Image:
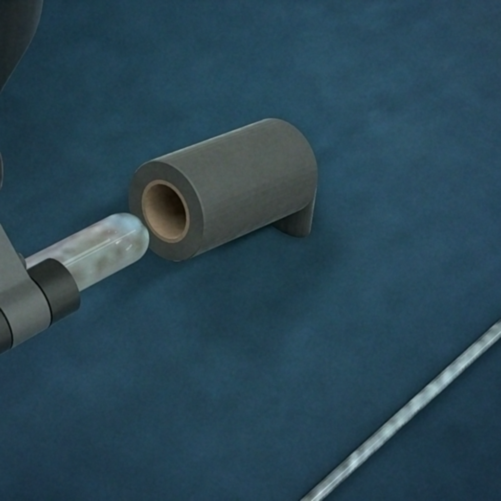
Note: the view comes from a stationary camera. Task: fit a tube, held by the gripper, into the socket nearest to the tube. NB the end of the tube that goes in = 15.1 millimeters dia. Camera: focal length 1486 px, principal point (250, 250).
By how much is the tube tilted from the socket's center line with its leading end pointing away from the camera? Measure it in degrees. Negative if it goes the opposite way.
-7
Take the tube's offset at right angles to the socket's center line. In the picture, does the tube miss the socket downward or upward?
It misses downward in the picture.
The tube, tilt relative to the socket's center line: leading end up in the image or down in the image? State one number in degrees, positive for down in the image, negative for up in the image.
-5
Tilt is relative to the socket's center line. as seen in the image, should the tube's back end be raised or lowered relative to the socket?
it should be raised.
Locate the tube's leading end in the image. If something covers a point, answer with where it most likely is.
(142, 228)
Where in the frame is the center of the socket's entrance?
(165, 211)
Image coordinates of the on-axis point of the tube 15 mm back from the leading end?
(103, 248)
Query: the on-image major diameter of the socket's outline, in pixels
57
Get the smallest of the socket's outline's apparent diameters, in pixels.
38
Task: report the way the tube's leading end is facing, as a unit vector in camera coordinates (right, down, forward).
[0.69, -0.39, 0.60]
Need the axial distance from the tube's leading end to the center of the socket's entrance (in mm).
12.3
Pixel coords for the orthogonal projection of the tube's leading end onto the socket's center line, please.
(136, 222)
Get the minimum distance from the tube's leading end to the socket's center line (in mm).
2.5
